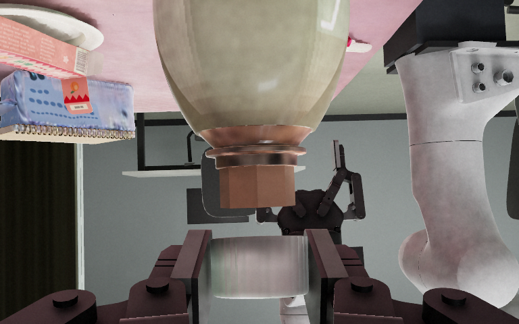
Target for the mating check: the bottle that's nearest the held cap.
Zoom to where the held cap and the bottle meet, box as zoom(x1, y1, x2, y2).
zoom(190, 164, 350, 324)
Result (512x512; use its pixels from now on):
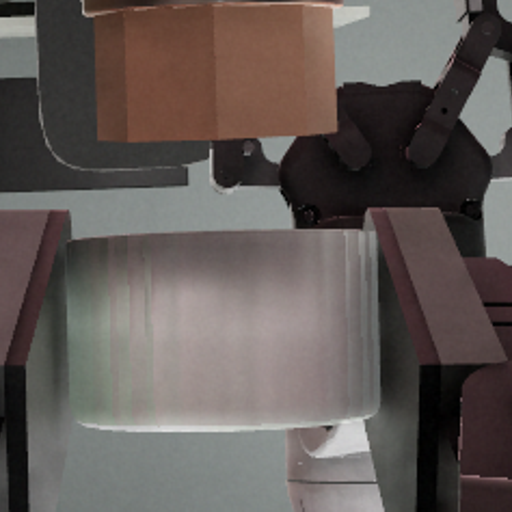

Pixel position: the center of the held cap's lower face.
(222, 237)

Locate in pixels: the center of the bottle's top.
(218, 136)

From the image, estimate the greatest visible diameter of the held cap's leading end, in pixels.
312 px

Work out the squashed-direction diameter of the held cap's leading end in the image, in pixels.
14 px

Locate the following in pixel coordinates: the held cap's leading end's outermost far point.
(222, 243)

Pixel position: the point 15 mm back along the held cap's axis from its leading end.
(226, 404)

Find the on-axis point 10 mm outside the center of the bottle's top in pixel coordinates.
(221, 238)

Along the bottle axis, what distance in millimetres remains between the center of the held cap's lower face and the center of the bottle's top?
8.9 mm

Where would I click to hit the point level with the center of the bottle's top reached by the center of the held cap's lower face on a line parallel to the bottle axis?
(218, 139)

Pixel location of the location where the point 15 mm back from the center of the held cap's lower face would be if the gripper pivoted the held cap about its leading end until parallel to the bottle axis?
(227, 402)

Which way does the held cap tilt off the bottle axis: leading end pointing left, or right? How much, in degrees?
0 degrees

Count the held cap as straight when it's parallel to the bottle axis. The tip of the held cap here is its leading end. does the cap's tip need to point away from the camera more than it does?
no

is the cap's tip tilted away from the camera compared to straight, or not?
yes
